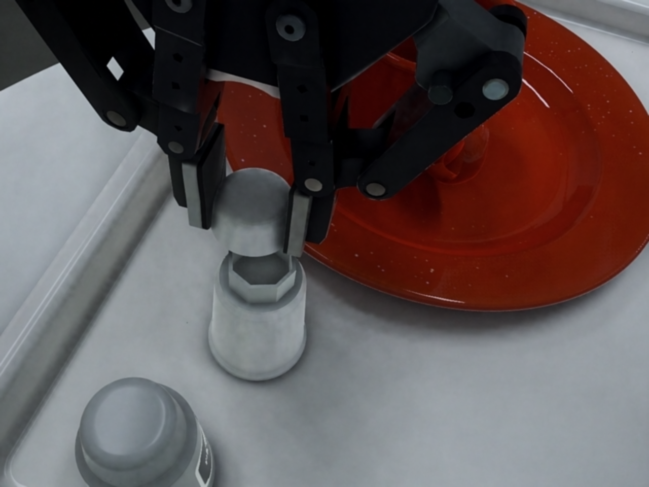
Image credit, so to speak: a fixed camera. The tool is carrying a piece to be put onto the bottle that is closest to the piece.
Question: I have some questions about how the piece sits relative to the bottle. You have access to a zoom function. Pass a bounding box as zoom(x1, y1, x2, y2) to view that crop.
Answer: zoom(170, 140, 360, 330)
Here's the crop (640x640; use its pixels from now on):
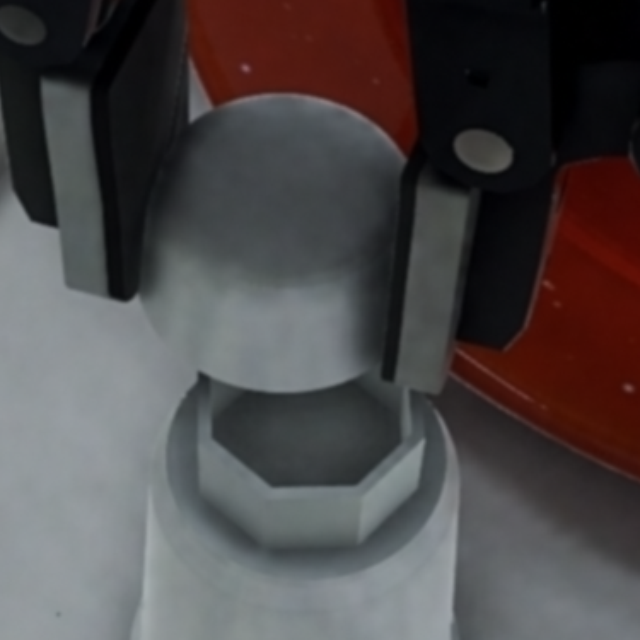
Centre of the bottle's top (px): (310, 400)
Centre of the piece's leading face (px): (282, 271)
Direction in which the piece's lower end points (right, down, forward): [-0.12, 0.56, 0.82]
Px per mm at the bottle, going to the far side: 7.7
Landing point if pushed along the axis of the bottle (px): (281, 294)
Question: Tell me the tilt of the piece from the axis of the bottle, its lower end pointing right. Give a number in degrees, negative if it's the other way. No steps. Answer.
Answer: 0
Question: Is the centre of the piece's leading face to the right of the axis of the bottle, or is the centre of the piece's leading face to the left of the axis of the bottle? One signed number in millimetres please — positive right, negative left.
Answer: -3.7
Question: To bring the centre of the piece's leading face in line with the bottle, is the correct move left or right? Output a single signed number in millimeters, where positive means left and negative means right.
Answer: -3.7
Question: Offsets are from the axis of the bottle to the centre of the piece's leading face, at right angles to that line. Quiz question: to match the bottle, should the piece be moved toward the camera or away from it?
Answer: Toward it
